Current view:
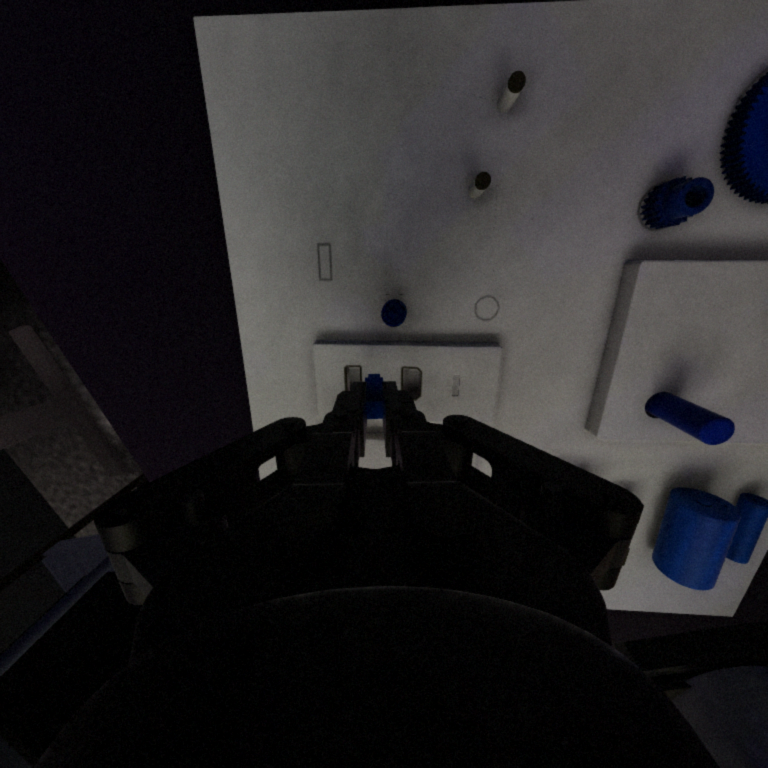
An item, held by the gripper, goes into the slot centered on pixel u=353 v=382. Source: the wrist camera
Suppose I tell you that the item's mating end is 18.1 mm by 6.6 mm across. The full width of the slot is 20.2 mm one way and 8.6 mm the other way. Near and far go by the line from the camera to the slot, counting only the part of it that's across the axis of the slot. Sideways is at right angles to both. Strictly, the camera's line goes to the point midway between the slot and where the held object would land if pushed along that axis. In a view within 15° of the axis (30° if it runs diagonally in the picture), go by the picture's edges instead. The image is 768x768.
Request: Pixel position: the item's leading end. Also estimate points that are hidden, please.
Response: (375, 388)
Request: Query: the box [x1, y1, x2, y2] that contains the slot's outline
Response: [346, 366, 360, 397]
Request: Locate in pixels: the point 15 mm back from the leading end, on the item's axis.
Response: (375, 400)
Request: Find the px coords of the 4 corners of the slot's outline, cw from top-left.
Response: (346, 366), (359, 367), (360, 397), (347, 396)
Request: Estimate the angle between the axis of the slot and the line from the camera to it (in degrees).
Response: 20.2
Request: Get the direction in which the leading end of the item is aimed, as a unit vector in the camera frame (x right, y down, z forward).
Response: [-0.04, -0.39, 0.92]
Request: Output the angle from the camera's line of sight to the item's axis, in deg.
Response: 23.8
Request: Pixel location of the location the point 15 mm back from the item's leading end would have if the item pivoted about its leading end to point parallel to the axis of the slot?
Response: (372, 398)
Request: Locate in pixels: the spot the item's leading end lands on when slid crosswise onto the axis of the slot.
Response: (347, 395)
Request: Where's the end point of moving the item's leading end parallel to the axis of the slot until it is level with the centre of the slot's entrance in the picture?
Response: (378, 376)
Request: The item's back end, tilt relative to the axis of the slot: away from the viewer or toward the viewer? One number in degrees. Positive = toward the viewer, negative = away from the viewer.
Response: -2.2
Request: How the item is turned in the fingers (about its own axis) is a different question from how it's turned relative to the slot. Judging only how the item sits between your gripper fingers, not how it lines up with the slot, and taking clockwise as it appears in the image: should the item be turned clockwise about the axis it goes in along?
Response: Yes
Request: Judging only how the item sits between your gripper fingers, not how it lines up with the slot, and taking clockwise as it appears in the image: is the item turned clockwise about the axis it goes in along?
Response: No
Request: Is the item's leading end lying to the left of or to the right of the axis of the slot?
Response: Right
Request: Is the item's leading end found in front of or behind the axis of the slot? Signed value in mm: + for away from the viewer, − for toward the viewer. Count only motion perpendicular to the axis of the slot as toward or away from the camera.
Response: -10
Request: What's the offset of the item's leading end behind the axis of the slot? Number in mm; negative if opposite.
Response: -10
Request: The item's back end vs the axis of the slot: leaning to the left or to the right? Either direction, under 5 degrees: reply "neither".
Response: Right
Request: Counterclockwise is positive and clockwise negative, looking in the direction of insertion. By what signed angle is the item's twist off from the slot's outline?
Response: +3.3°
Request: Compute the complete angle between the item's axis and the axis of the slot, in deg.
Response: 7.1
